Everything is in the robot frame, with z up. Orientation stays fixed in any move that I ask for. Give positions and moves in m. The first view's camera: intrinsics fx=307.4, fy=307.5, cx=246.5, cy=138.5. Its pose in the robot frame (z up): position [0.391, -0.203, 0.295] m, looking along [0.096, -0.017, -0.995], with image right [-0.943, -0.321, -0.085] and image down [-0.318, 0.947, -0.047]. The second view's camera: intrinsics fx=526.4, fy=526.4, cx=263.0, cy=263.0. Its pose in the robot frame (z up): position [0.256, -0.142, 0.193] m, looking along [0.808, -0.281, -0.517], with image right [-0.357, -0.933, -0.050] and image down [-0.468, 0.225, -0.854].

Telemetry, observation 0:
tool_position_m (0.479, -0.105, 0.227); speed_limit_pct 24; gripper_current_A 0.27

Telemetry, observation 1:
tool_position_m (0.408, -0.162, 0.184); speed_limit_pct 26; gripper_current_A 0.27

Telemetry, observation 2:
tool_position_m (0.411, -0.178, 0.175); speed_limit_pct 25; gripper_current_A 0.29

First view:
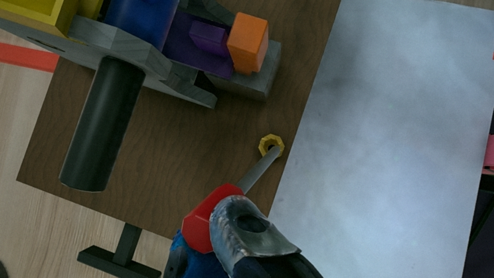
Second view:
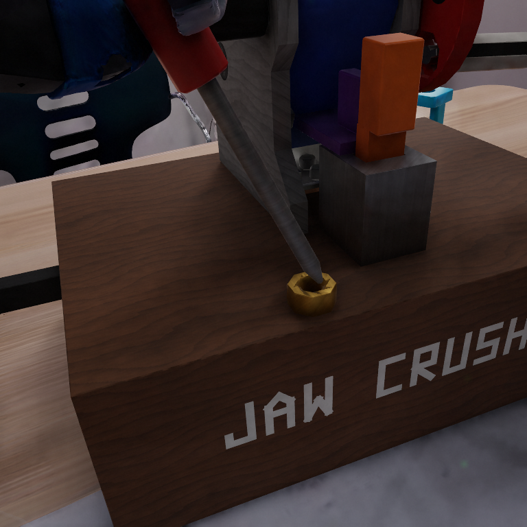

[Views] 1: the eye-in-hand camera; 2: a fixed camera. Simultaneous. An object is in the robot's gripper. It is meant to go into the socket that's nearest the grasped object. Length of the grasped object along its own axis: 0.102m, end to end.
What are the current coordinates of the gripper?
(0.411, -0.178, 0.175)
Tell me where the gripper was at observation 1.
(0.408, -0.162, 0.184)
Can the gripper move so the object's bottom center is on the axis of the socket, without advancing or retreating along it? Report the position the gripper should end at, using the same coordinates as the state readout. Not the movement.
(0.416, -0.177, 0.175)
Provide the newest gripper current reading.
0.29 A
